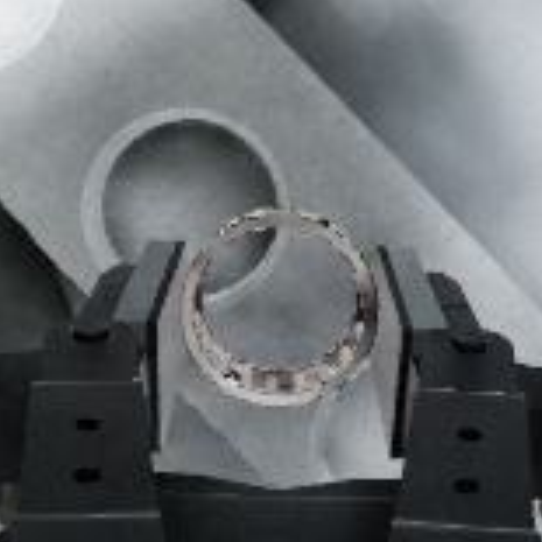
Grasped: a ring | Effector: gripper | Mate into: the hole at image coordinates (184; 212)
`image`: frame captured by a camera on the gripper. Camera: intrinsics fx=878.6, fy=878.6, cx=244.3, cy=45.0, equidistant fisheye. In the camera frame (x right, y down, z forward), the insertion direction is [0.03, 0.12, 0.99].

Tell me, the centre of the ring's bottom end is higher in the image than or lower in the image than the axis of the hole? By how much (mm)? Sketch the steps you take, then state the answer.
Leading end at [279, 295], hole at [184, 212]
Gap along the axis ≈ 12.6 mm
Pushed straight in, it lands at [279, 285]
Its miss has a component of 72.3 px down in the image
Scale that way ≈ 4.92 px/mm
Offset = 72.3 / 4.92 = 14.7 mm
=> 14.7 mm lower
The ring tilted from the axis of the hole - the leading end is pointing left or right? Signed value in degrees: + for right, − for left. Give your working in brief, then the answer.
Leading end at [279, 295]
10 mm back along its center line: [279, 304]
If it were straight, that would be at [279, 304]
The difference has a component of 0.3 px left
At about 5.72 px/mm, that's 0.3 / 5.72 = 0.1 mm
Its back end leans asin(0.1 / 10) = 1° that way, so its leading end points right
=> 1
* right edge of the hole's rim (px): [279, 212]
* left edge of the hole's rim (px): [91, 210]
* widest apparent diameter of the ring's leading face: 179 px
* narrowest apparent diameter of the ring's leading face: 173 px
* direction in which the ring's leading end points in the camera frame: [0.04, 0.12, 0.99]
